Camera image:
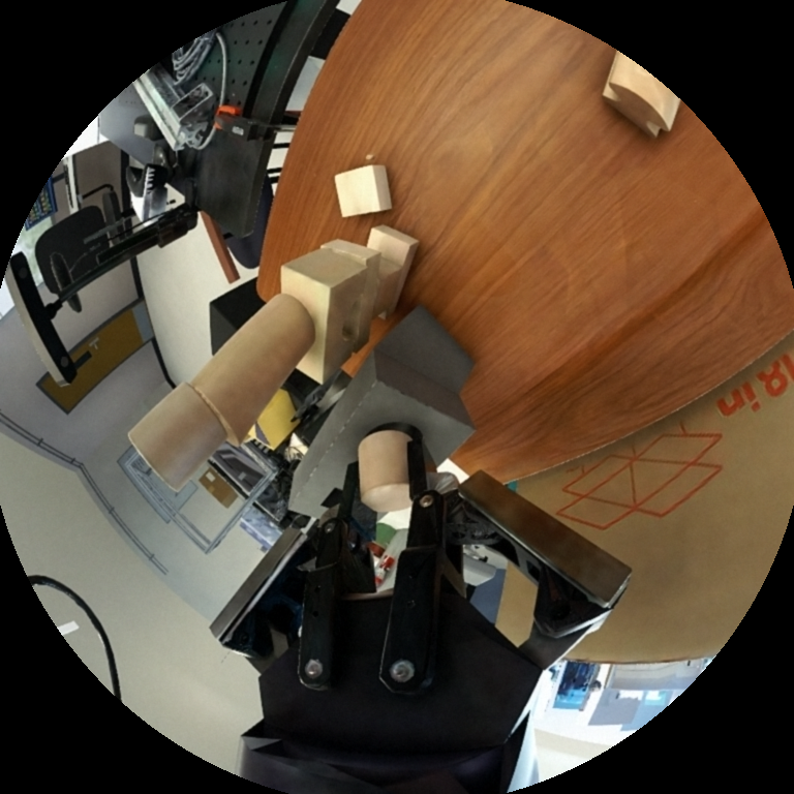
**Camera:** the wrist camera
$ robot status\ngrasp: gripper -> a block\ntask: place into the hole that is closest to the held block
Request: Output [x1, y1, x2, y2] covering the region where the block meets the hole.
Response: [300, 380, 430, 510]
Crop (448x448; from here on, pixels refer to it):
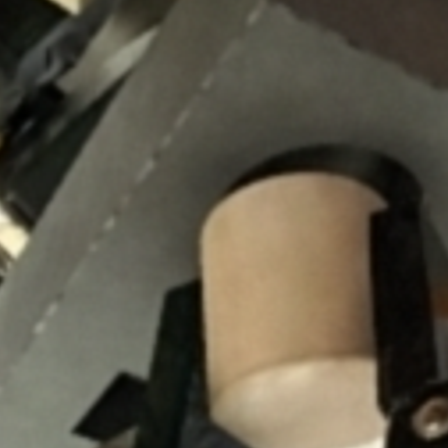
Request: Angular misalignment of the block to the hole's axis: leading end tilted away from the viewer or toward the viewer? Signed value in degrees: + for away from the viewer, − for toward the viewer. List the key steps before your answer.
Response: Leading end at (297, 233)
20 mm back along its center line: (312, 349)
If it were straight, that would be at (310, 338)
The difference has a component of 12.7 px away from the viewer
At about 4.53 px/mm, that's 12.7 / 4.53 = 2.8 mm
Its rear end leans asin(2.8 / 20) = 8° that way, so its leading end points toward the viewer
So: -8
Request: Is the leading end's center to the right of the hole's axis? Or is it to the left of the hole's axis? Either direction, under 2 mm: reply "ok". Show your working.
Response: Leading end at (297, 233), hole at (322, 228)
Gap along the axis ≈ 2.7 mm
Pushed straight in, it lands at (295, 220)
Its miss has a component of 25.2 px to the left
Scale that way ≈ 6.58 px/mm
Offset = 25.2 / 6.58 = 3.8 mm
So: left
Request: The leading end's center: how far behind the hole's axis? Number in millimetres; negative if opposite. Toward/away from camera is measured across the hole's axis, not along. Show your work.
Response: Leading end at (297, 233), hole at (322, 228)
Gap along the axis ≈ 2.7 mm
Pushed straight in, it lands at (295, 220)
Its miss has a component of 11.0 px toward the viewer
Scale that way ≈ 4.67 px/mm
Offset = 11.0 / 4.67 = 2.4 mm
So: -2.4
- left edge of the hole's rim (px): (213, 242)
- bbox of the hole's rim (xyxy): [213, 144, 428, 300]
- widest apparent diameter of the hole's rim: 217 px
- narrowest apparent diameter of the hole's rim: 154 px
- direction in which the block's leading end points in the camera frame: [-0.13, -0.68, 0.72]
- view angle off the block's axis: 53°
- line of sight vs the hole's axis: 45°
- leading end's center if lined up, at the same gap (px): (323, 240)
